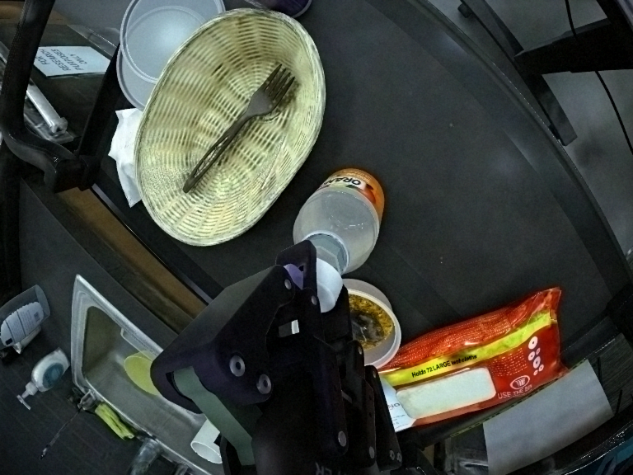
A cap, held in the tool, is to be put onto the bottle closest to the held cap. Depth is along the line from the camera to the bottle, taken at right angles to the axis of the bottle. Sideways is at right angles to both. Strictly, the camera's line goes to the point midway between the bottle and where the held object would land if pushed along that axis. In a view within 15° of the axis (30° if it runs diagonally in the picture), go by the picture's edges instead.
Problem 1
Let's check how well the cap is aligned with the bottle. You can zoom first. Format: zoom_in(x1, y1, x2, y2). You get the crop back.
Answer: zoom_in(270, 220, 390, 340)
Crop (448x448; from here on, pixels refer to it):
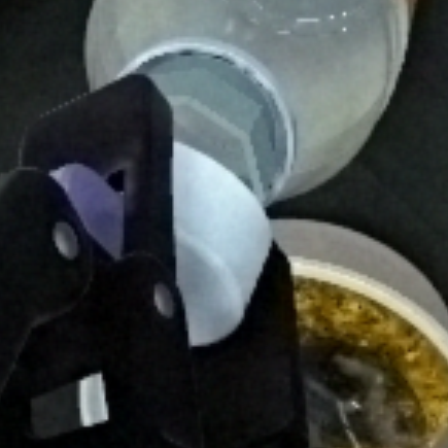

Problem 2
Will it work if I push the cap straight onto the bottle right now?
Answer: No. Tilt the cap's tail end 22.0° closer to the camera, pivoting on its leading end. Then push it straight on.
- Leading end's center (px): (162, 209)
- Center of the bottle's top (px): (174, 178)
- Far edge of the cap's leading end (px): (135, 262)
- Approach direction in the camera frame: [0.24, -0.40, 0.88]
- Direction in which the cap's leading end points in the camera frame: [0.35, -0.68, 0.65]
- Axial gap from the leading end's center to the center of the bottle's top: 9.1 mm
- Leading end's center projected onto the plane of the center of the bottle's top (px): (177, 179)
